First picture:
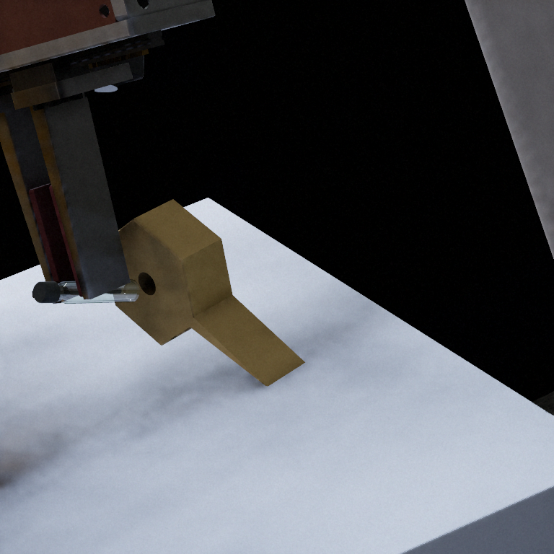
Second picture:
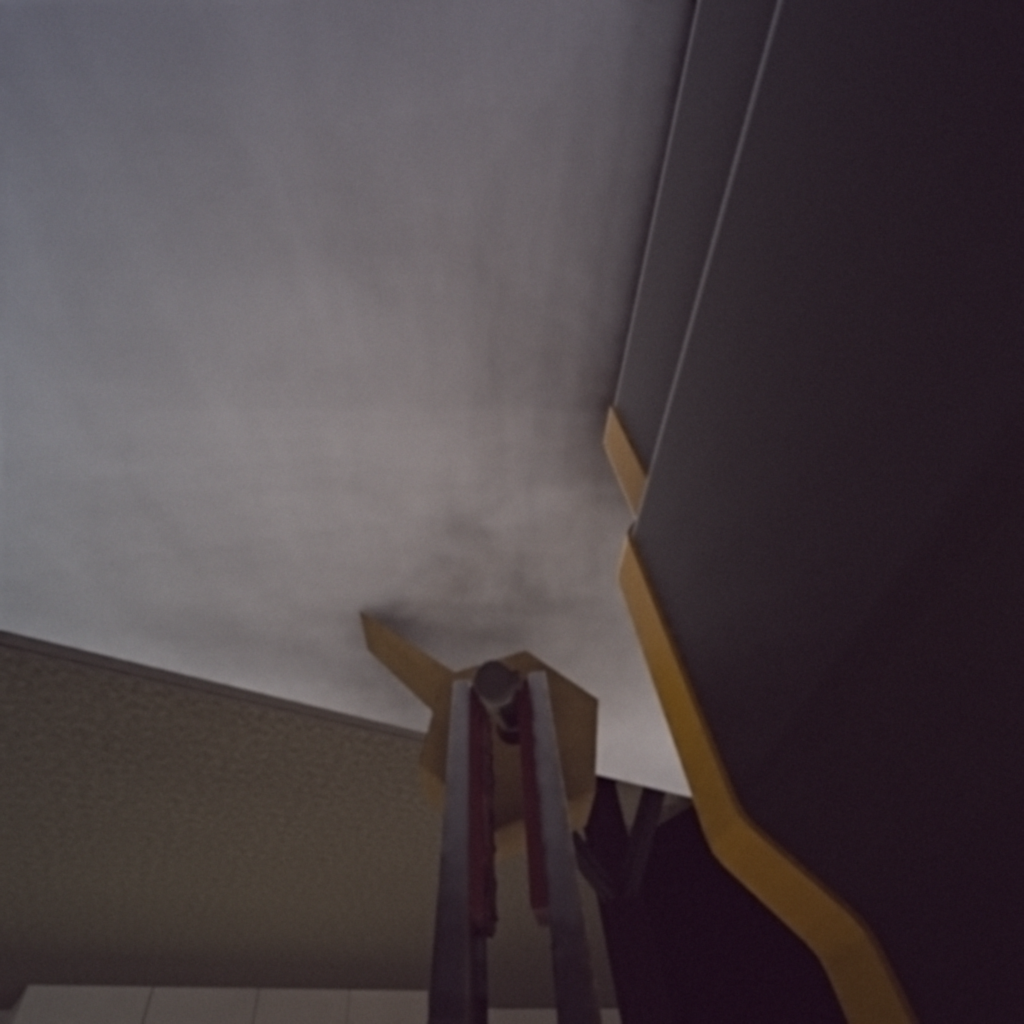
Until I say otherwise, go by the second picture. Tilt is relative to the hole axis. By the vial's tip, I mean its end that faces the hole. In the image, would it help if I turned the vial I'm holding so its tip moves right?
No
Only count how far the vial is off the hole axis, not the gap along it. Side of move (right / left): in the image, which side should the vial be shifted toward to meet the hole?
Right
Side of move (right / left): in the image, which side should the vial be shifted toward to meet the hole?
Right
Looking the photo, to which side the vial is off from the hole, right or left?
Left
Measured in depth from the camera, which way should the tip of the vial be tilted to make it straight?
Toward the camera
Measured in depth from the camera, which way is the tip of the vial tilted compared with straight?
Away from the camera
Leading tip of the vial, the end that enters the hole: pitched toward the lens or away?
Away
